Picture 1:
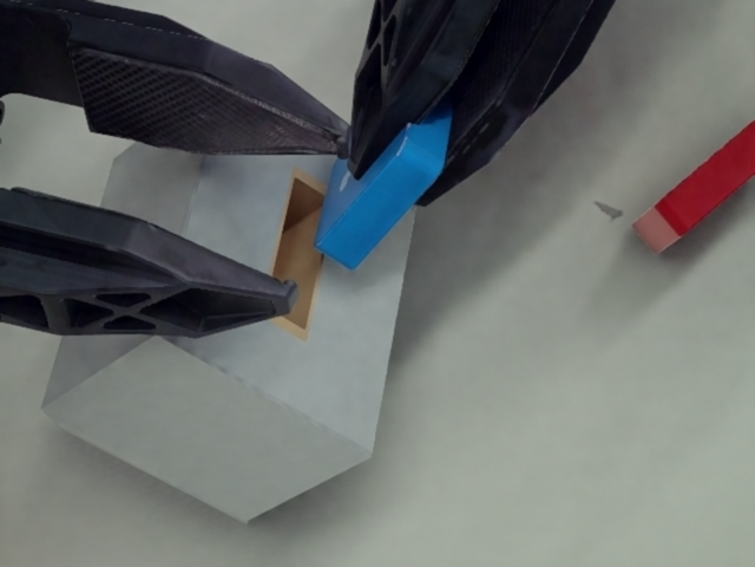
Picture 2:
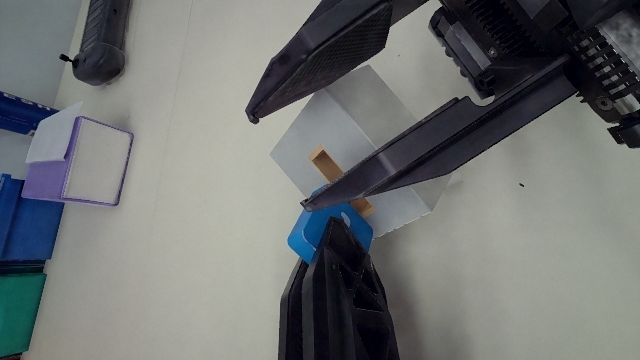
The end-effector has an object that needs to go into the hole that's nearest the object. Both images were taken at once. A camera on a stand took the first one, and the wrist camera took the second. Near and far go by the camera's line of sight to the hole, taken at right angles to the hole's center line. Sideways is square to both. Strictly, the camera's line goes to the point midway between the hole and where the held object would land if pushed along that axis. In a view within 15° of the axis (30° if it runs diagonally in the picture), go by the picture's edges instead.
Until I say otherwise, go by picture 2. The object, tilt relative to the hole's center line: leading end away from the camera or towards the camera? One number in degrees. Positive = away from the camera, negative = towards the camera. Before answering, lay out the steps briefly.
Leading end at [344, 209]
10 mm back along its center line: [338, 225]
If it were straight, that would be at [332, 222]
The difference has a component of 1.2 px towards the camera
At about 1.52 px/mm, that's 1.2 / 1.52 = 0.8 mm
Its rear end leans asin(0.8 / 10) = 5° that way, so its leading end points away from the camera
So: +5

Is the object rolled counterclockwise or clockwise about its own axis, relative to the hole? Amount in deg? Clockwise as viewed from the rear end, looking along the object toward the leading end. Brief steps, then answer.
Across its leading end, its midline runs from [321, 185] to [366, 232]
Matched to the hole, that would run from [317, 188] to [370, 230]
So it's rolled about 9° clockwise
So: Clockwise, 9 deg

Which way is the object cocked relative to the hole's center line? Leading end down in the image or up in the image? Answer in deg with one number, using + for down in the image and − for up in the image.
-15
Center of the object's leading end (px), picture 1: [341, 217]
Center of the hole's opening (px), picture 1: [299, 252]
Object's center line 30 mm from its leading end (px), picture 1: [426, 120]
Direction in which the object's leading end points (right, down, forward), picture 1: [-0.57, 0.61, 0.55]
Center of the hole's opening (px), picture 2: [341, 183]
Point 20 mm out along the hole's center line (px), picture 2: [315, 206]
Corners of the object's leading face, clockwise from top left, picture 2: [314, 189], [328, 181], [374, 229], [358, 235]
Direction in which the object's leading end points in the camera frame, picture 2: [0.32, -0.59, 0.74]
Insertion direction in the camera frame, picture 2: [0.56, -0.46, 0.69]
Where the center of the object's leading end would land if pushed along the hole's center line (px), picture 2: [348, 205]
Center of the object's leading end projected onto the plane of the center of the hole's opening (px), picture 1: [329, 225]
